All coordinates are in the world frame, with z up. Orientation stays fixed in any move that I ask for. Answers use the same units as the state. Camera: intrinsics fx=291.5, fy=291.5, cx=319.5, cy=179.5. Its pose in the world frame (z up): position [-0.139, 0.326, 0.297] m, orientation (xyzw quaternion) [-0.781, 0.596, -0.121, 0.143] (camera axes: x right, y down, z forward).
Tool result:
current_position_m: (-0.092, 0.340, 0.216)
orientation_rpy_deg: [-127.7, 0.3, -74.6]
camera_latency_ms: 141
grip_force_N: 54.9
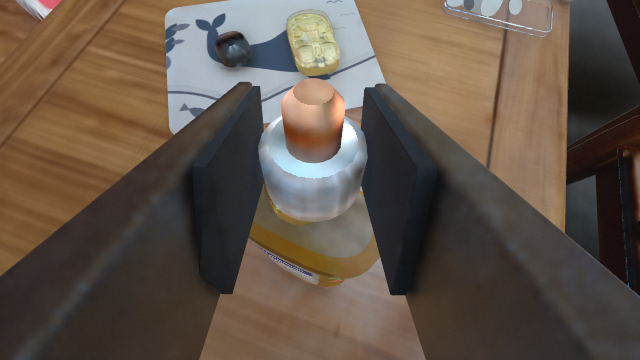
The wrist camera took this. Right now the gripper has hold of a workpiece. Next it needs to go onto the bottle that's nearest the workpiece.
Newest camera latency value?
141 ms

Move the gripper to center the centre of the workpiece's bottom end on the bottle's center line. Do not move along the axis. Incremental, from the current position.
(0.001, 0.006, 0.000)
